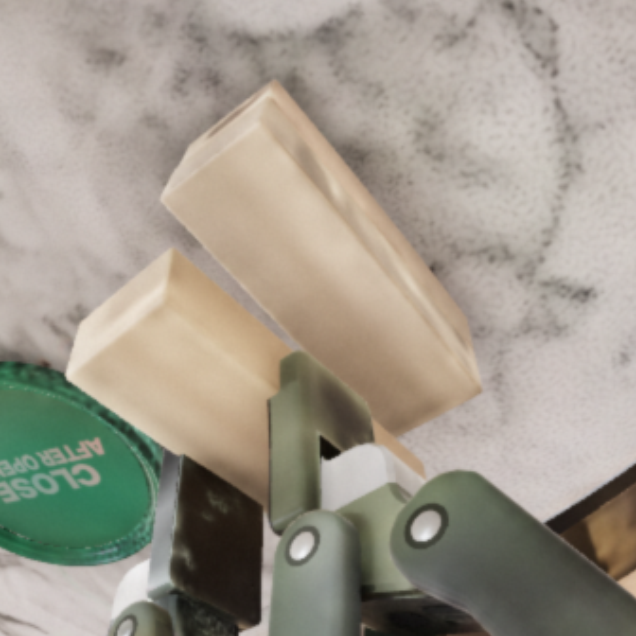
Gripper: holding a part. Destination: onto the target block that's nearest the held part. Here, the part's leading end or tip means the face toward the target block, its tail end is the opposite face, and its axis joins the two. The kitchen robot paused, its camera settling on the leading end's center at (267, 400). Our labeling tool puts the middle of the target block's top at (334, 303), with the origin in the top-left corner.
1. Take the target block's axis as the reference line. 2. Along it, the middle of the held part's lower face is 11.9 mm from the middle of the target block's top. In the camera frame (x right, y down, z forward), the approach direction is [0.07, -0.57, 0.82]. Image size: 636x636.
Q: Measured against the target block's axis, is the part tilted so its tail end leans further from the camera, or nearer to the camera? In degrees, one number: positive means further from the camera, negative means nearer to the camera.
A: +4.0
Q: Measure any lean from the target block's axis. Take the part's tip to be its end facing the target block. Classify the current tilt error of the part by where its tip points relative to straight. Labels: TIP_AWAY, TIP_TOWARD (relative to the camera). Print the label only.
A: TIP_TOWARD
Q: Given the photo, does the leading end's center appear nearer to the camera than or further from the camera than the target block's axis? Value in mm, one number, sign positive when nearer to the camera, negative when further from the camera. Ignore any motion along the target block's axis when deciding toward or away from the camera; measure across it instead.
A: -16.3
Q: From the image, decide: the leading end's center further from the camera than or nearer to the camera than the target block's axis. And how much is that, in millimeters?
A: Further, 16.3 mm
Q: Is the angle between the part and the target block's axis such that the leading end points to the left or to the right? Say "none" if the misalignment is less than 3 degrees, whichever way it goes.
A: Left
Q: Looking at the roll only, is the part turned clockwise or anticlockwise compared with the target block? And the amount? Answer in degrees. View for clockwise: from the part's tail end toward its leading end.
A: Anticlockwise, 1.3 degrees
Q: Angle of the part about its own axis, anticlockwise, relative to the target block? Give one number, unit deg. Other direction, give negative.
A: +1.3
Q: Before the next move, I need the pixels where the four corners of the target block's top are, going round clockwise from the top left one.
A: (154, 199), (259, 117), (486, 393), (388, 444)
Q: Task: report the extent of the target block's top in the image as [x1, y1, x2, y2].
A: [154, 117, 486, 444]
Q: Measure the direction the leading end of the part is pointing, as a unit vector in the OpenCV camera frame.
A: [-0.04, -0.64, 0.77]
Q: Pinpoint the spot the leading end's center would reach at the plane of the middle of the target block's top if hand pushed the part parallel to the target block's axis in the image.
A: (273, 363)
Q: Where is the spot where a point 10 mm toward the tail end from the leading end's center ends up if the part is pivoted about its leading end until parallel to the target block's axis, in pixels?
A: (262, 435)
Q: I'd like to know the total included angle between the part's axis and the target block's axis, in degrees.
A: 7.4 degrees
